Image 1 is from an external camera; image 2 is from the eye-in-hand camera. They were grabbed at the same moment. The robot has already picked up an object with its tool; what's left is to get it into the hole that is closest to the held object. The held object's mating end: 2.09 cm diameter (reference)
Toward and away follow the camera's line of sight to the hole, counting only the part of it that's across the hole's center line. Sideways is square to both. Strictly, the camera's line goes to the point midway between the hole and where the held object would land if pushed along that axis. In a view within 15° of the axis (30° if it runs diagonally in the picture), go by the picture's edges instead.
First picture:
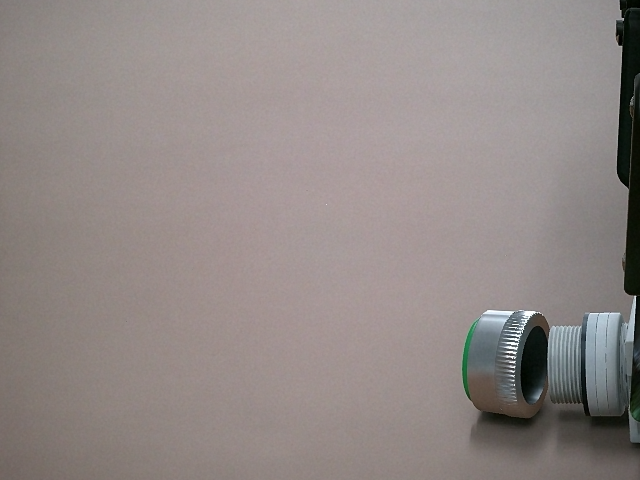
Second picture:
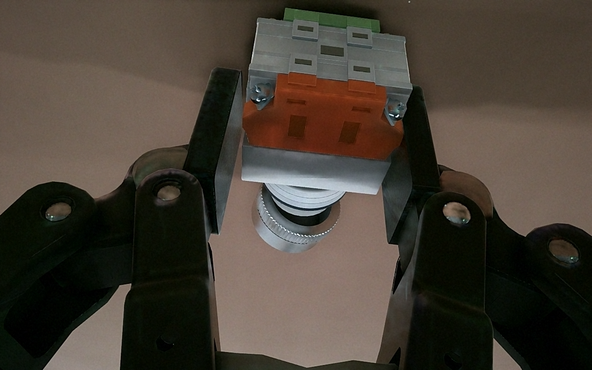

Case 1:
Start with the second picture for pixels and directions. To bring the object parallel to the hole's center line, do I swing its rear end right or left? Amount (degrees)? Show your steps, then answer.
Leading end at (302, 189)
50 mm back along its center line: (328, 68)
If it were straight, that would be at (376, 77)
The difference has a component of 44.8 px left
At about 4.26 px/mm, that's 44.8 / 4.26 = 10.5 mm
Its rear end leans asin(10.5 / 50) = 12° that way, so its leading end points right
Answer: 12° right
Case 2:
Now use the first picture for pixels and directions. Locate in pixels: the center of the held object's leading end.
(552, 364)
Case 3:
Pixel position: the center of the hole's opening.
(534, 365)
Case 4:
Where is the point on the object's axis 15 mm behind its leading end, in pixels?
(608, 364)
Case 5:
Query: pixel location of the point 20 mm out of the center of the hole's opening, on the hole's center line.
(605, 372)
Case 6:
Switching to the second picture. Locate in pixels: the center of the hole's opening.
(302, 197)
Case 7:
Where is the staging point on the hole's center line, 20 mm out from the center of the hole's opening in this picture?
(326, 163)
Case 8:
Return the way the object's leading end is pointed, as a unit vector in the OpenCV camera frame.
[-0.11, 0.57, 0.81]
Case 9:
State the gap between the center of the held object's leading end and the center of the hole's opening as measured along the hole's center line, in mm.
4.4
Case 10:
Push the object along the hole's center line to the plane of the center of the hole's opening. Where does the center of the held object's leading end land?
(297, 196)
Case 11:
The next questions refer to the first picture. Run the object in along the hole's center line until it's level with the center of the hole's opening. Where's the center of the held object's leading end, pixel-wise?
(536, 363)
